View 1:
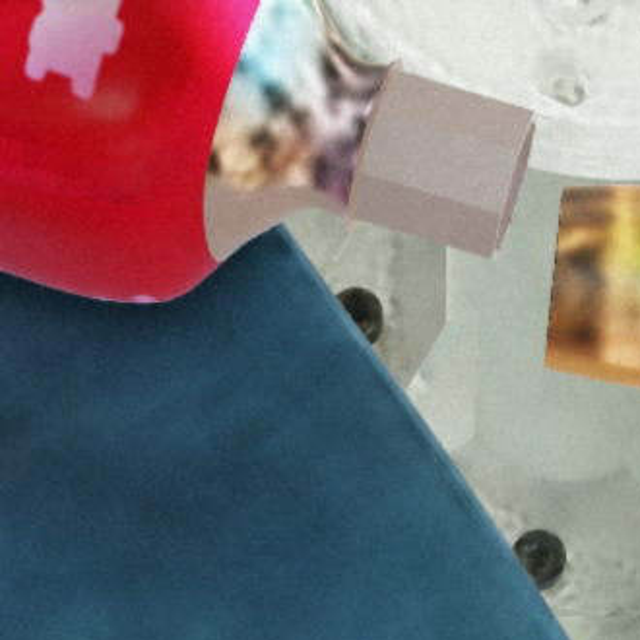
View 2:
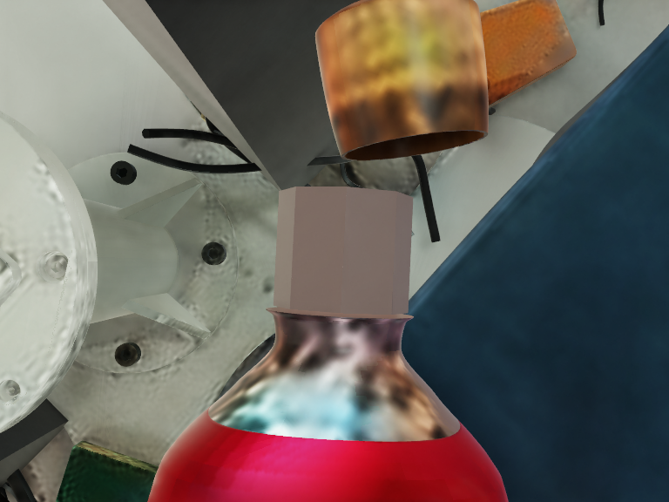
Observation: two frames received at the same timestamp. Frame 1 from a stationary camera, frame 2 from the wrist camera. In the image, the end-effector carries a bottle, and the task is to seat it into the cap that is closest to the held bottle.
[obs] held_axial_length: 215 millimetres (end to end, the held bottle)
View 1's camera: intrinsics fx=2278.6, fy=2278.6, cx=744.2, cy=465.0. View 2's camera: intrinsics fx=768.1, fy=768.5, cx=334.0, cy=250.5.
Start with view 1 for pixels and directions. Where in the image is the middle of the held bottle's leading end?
(515, 187)
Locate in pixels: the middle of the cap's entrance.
(553, 277)
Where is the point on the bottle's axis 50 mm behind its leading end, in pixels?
(197, 90)
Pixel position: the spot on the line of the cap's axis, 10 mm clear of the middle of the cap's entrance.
(487, 269)
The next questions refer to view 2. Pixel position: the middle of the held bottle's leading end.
(346, 193)
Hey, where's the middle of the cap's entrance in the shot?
(413, 146)
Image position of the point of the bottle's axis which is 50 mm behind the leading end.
(331, 463)
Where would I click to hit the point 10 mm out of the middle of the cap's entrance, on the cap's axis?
(421, 199)
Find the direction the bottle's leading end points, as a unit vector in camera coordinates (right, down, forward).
[0.05, -1.00, 0.02]
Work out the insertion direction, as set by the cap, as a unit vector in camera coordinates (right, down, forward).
[-0.14, -0.99, 0.02]
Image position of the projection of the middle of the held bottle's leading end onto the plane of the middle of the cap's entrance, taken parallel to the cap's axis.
(340, 156)
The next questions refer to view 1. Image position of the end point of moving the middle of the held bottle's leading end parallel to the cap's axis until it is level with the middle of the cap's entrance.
(562, 192)
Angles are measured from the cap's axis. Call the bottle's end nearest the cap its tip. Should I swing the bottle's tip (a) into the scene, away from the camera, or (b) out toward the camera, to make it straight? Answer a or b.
a
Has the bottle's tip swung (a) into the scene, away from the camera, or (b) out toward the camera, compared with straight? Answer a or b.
b
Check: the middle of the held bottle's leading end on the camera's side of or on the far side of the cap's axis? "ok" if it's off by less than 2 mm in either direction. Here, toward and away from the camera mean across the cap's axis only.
far side
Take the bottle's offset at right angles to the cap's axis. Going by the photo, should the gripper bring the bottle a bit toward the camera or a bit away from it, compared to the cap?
A bit toward the camera, 5.0 mm.
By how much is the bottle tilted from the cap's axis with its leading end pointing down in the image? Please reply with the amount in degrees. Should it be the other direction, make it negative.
10
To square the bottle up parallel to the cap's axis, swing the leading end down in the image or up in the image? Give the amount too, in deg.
up, 10°
